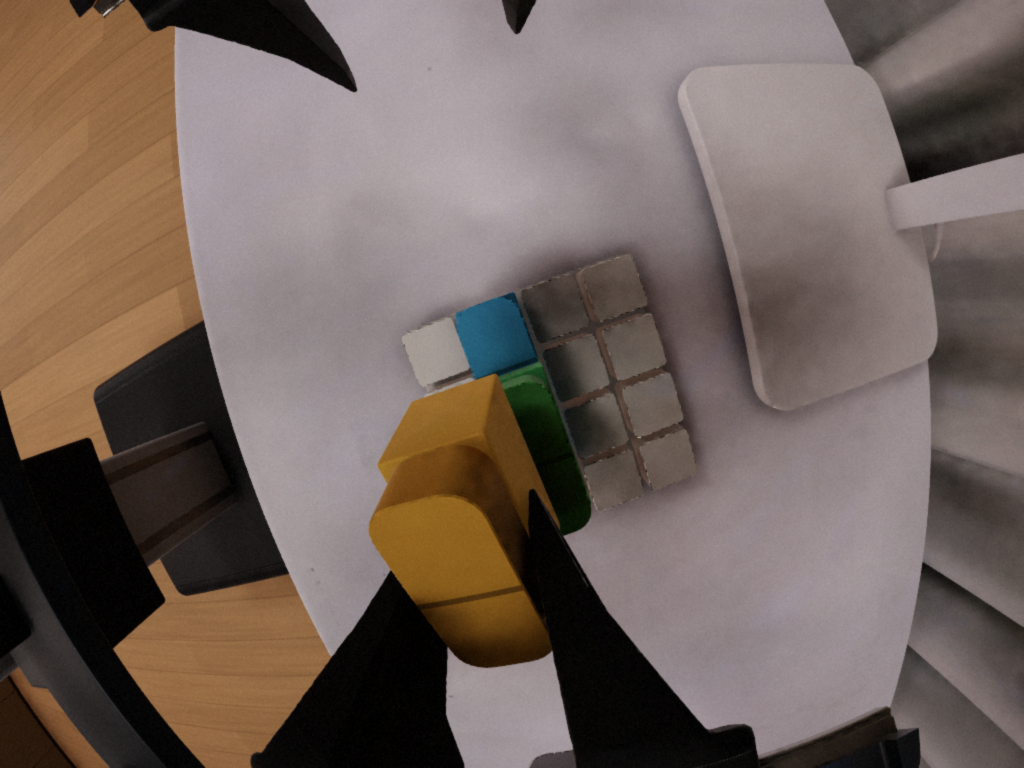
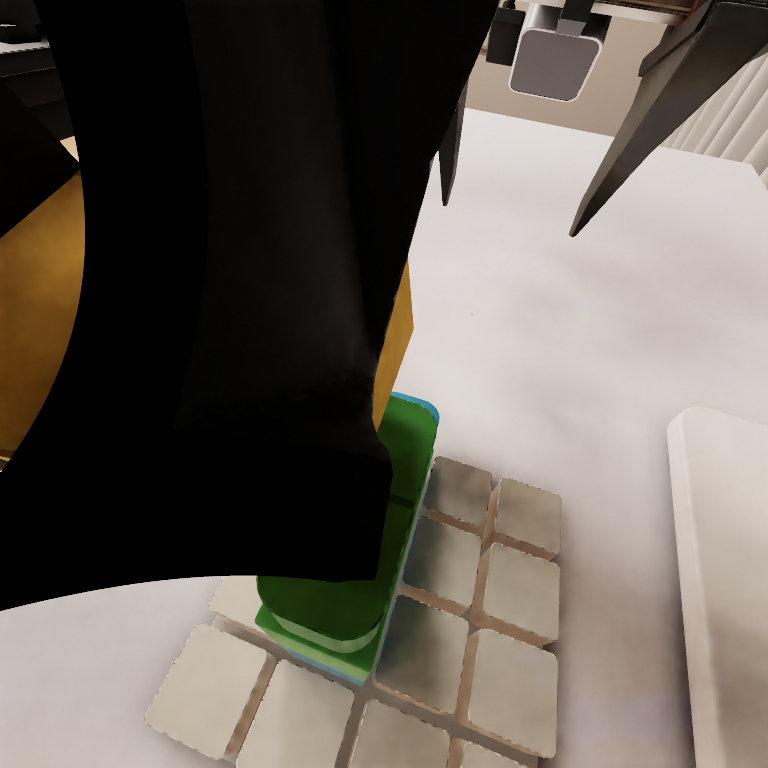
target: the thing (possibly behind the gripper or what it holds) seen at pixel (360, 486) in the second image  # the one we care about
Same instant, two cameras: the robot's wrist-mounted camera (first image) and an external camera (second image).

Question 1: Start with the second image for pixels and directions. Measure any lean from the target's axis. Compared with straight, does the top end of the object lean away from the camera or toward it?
toward
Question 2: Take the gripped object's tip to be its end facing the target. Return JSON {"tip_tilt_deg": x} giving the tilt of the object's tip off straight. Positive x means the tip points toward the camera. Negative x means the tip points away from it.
{"tip_tilt_deg": -9}
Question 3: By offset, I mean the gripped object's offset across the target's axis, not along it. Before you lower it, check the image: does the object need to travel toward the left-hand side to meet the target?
No
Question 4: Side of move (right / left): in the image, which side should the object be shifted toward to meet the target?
Right
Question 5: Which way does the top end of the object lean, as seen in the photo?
Left
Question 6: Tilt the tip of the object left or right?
Left
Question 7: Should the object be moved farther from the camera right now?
No
